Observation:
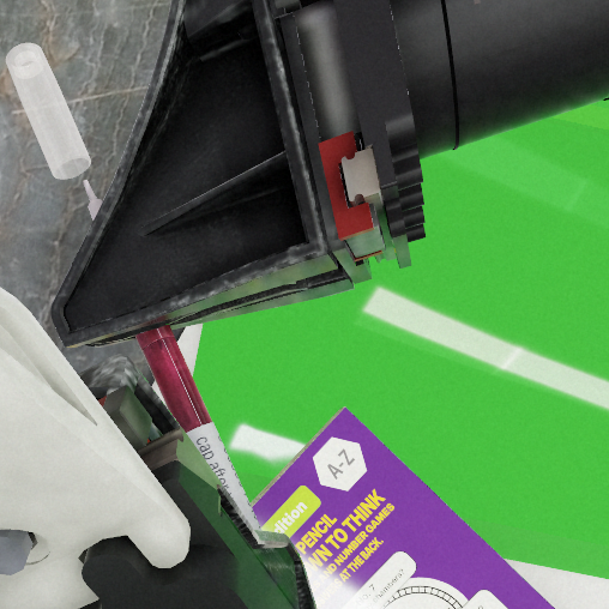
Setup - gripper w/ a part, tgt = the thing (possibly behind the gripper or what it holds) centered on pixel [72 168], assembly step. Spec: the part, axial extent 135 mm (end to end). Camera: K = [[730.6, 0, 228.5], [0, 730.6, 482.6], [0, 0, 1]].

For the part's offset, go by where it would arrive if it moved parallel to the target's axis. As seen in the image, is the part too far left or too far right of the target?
Too far right
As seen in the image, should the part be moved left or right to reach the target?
Left
